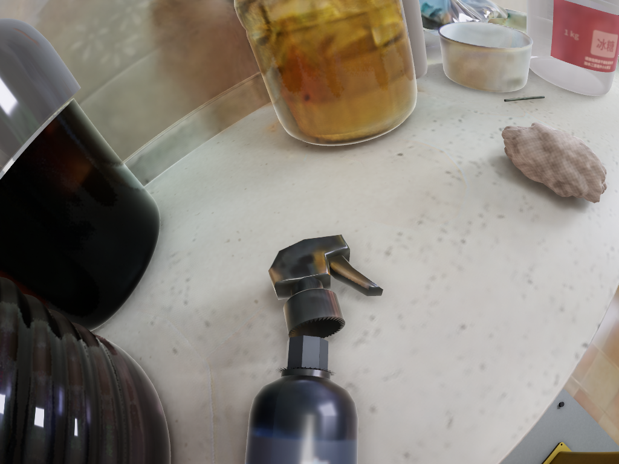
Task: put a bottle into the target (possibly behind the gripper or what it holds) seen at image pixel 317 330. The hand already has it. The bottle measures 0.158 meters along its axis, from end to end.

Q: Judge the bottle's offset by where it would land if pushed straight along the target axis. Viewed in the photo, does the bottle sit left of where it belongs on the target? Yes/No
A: Yes

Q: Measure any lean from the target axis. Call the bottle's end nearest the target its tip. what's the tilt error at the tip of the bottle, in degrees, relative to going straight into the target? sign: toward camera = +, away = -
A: +3°

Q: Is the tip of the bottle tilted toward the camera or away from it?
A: toward

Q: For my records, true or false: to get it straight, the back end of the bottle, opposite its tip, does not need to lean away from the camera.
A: True

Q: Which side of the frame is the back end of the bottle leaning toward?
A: Left

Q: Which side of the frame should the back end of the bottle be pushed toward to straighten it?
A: Right
